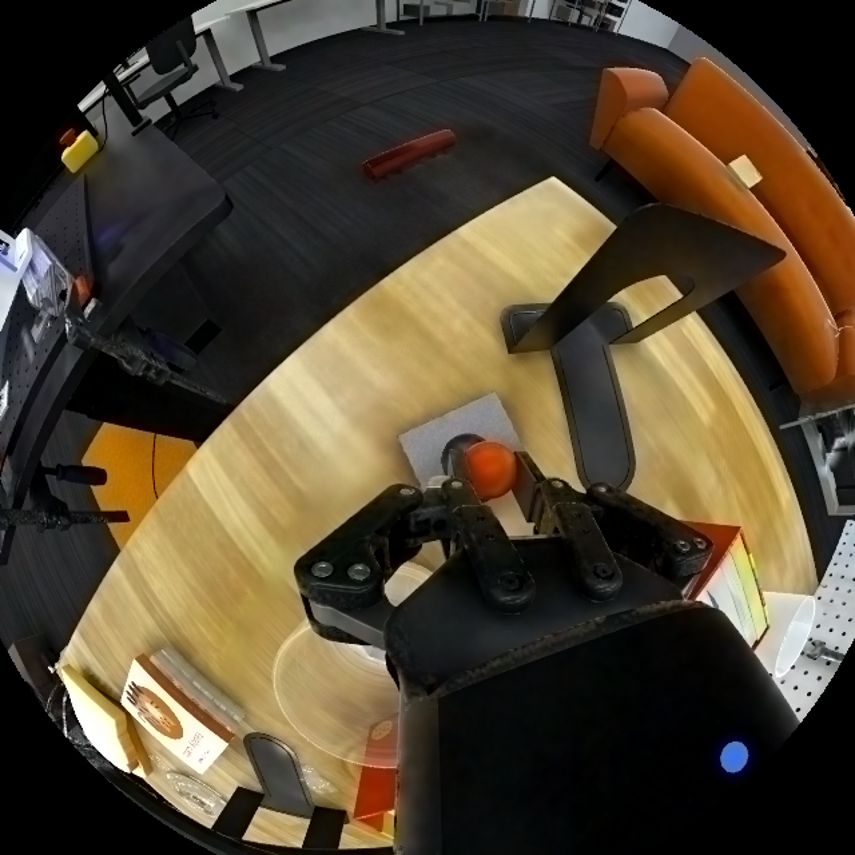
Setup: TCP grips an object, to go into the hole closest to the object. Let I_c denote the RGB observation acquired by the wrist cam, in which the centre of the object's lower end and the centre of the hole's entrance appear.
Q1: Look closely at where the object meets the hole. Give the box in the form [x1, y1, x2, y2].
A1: [390, 390, 540, 540]
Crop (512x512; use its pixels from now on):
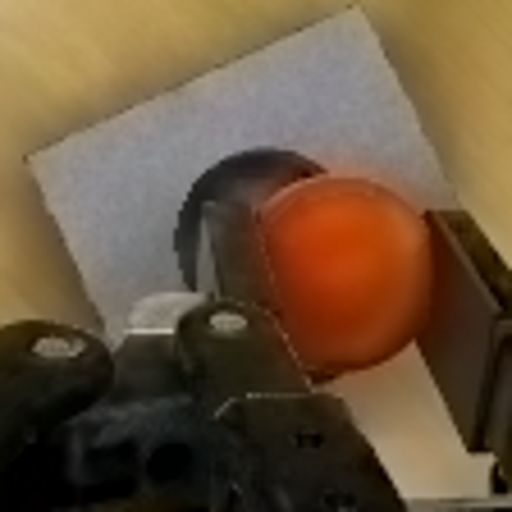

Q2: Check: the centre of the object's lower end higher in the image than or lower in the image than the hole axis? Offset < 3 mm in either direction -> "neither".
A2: lower
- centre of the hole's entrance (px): (267, 240)
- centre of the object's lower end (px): (329, 269)
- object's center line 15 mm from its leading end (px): (352, 279)
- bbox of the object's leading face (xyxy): [236, 175, 418, 362]
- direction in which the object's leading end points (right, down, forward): [-0.05, 0.03, 1.00]

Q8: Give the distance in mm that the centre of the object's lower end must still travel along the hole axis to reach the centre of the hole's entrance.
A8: Unclear from nearly end-on: probably 1 to 21 mm. A look from the side would settle it.
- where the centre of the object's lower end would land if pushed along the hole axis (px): (311, 271)
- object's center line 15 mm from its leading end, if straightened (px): (350, 267)
